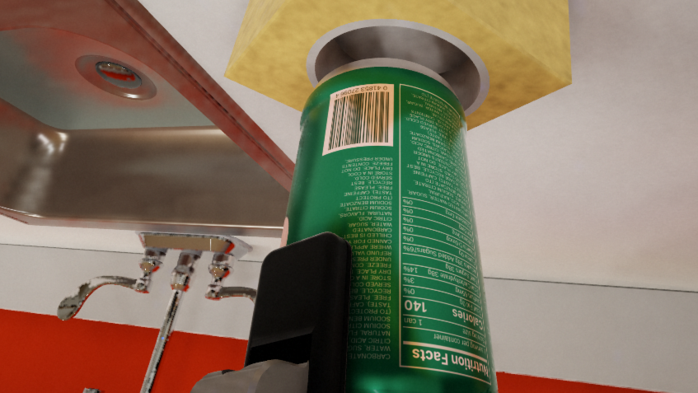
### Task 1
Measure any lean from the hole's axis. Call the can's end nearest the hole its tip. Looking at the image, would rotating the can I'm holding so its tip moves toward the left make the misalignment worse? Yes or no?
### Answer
Yes
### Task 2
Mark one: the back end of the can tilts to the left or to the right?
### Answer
right
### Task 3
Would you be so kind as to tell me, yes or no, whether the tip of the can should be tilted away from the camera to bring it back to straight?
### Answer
No
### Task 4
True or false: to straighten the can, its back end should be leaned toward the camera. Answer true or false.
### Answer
false
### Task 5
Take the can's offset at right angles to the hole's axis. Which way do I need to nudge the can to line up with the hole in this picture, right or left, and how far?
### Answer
Right, 2.7 mm
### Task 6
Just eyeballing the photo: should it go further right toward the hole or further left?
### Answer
It should go further right.
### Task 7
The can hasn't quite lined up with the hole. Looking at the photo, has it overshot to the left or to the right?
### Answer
It has overshot to the left.
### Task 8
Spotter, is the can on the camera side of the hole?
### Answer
No
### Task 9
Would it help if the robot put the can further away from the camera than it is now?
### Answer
No
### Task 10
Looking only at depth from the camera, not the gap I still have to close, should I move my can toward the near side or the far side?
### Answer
Toward the near side.
